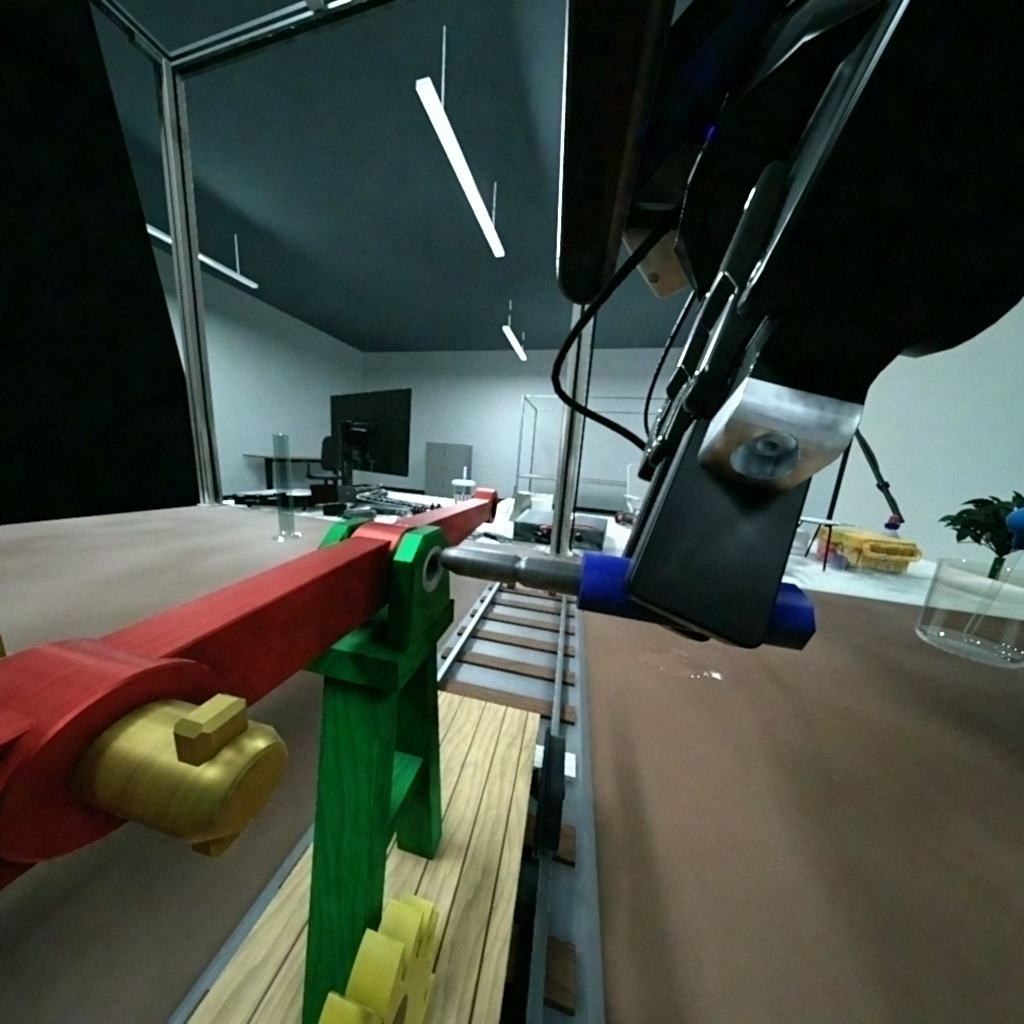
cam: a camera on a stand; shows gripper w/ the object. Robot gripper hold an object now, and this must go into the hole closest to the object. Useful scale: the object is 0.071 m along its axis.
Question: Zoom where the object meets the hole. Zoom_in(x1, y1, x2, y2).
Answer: zoom_in(350, 420, 580, 650)
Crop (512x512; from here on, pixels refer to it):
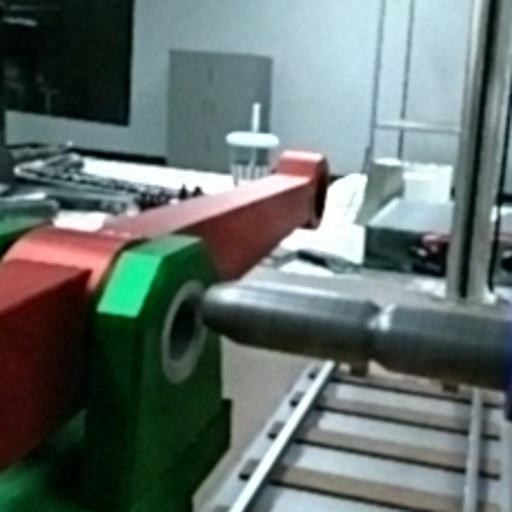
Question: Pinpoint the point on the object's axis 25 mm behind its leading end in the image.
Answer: (446, 346)
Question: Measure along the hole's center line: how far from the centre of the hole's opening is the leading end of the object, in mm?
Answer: 5.7 mm
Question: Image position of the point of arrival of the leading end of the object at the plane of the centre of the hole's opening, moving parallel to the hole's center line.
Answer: (160, 298)
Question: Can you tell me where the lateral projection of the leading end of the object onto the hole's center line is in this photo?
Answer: (230, 337)
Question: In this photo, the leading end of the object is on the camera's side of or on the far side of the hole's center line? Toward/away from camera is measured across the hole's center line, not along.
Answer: Camera's side
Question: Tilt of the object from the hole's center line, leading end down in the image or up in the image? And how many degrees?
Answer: Up, 1.1 deg
